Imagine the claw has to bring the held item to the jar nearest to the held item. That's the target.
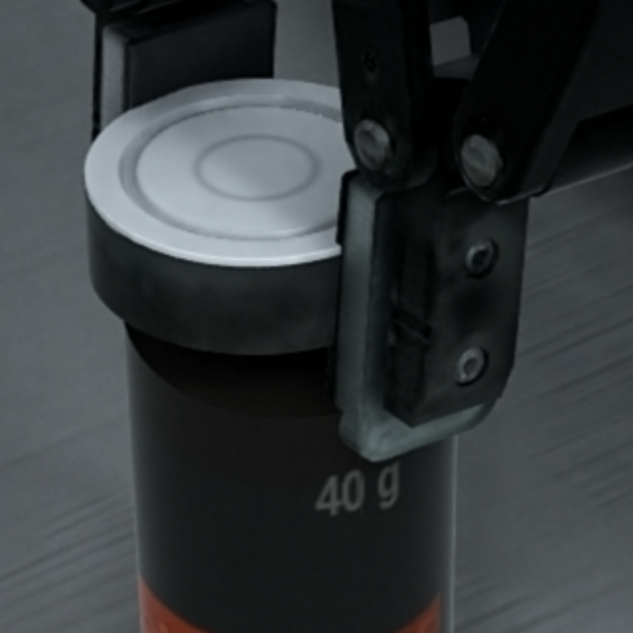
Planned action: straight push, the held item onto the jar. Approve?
Not yet. Swing the held item's rear end 10.2° closer to the camera, pivoting on its lower end. Shift the held item 3.7 mm right and 2.5 mm closer to the camera. Then push it straight on.

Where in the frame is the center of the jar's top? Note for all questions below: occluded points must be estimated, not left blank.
(290, 296)

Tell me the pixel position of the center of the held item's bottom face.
(258, 259)

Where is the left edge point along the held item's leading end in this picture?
(87, 262)

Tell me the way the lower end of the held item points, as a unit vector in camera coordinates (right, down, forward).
[-0.01, 0.80, 0.60]

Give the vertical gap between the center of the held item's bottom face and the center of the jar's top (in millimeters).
3.8 mm

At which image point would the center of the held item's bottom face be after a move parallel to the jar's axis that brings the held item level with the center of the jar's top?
(259, 282)

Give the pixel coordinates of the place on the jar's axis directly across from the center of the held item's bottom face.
(290, 273)
